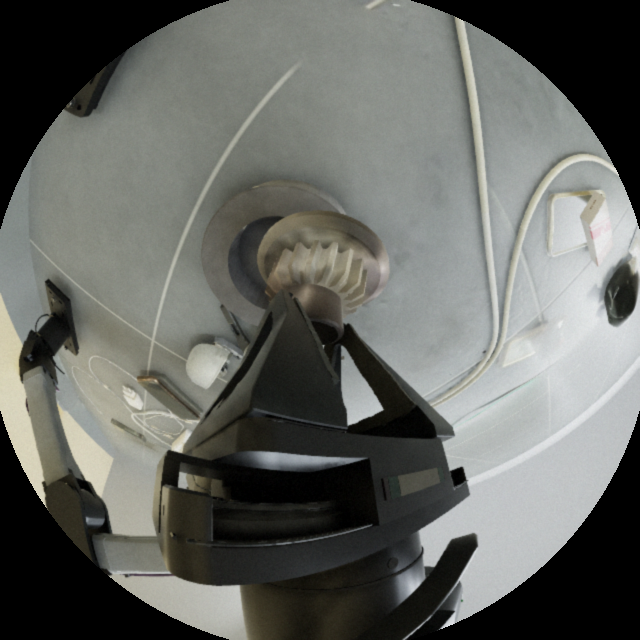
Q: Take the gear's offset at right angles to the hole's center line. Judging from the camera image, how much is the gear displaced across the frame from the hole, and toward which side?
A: 30 mm toward the right

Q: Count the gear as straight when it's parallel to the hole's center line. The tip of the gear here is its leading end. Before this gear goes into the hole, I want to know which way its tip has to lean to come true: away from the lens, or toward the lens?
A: Away from the lens

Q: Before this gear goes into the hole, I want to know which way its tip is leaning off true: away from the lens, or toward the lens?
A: Toward the lens

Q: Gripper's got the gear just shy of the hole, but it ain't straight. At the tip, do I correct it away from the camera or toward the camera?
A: Away

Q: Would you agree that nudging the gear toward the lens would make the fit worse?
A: Yes
